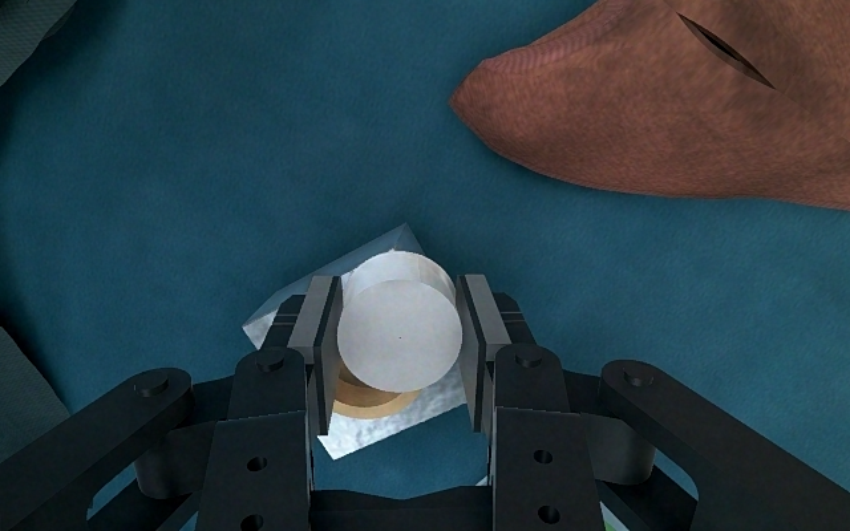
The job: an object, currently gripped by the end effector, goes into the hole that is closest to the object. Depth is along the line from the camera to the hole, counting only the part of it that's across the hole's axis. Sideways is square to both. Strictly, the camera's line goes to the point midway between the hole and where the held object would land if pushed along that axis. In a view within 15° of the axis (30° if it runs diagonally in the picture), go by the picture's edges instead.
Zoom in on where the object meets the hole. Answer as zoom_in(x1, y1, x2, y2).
zoom_in(210, 120, 620, 530)
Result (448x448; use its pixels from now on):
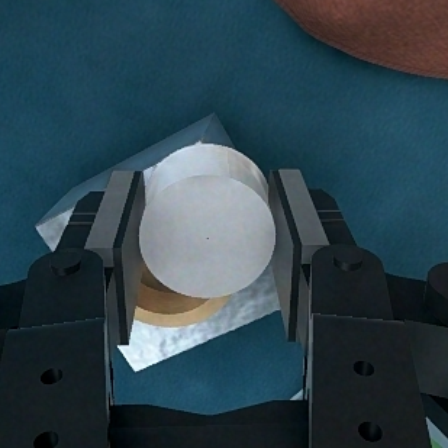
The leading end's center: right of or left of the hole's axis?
Right
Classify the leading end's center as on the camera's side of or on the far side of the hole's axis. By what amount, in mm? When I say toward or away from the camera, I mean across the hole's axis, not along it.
Camera's side, 20 mm
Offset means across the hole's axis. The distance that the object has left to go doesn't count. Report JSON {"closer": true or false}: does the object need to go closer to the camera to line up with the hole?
{"closer": false}
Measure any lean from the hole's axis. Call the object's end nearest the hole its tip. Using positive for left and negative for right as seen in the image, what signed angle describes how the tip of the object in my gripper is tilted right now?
7°
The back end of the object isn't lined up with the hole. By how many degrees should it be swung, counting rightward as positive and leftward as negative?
-7°
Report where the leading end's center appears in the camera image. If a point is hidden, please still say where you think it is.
(207, 206)
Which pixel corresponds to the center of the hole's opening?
(162, 259)
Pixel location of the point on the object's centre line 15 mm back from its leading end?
(207, 231)
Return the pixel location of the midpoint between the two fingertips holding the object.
(207, 218)
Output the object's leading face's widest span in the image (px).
129 px
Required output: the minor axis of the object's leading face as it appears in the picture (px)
120 px
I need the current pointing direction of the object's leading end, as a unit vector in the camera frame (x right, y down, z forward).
[-0.04, -0.31, 0.95]
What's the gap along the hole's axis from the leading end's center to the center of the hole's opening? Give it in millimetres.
3 mm
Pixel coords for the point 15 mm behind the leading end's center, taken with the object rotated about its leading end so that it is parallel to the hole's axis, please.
(199, 231)
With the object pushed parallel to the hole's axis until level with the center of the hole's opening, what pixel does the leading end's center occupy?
(209, 202)
